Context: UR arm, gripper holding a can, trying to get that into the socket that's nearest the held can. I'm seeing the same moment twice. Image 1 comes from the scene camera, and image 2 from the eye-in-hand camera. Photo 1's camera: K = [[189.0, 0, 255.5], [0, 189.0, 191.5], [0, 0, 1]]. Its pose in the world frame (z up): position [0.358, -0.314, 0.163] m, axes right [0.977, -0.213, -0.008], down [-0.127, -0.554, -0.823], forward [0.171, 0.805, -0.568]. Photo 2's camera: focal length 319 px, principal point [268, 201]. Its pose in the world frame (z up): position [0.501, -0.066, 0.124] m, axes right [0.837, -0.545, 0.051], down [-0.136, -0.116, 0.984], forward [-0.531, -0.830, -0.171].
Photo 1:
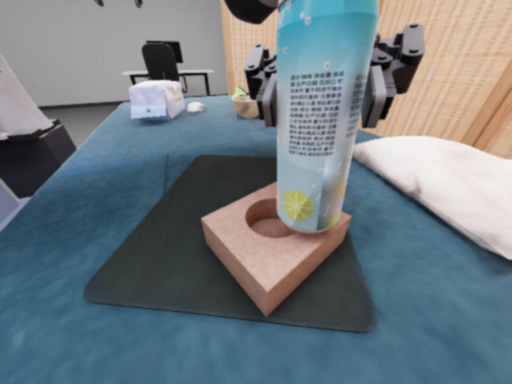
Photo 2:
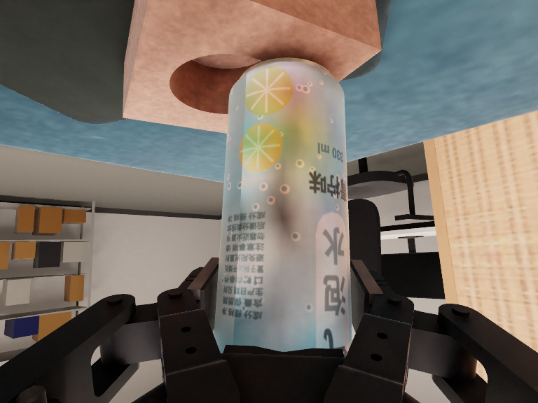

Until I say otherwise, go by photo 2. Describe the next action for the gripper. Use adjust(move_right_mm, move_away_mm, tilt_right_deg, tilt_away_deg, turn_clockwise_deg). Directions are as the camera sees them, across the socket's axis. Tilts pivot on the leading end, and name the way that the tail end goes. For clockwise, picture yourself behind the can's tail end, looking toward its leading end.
adjust(-29.4, 5.3, 5, 4, 0)
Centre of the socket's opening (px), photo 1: [274, 215]
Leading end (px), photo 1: [306, 216]
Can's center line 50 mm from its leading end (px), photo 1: [311, 166]
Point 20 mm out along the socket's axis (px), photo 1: [275, 199]
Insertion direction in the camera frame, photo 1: [0.01, 0.82, 0.57]
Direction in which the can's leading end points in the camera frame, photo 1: [0.06, 0.87, 0.49]
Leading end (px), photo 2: [286, 89]
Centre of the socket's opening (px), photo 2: [227, 89]
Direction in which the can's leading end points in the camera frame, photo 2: [0.03, -0.97, 0.23]
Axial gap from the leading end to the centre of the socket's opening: 4 mm
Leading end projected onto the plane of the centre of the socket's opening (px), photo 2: [285, 81]
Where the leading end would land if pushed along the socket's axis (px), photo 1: [306, 219]
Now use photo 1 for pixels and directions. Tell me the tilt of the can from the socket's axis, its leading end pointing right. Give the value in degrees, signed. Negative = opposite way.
+4
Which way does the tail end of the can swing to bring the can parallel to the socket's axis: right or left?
Right
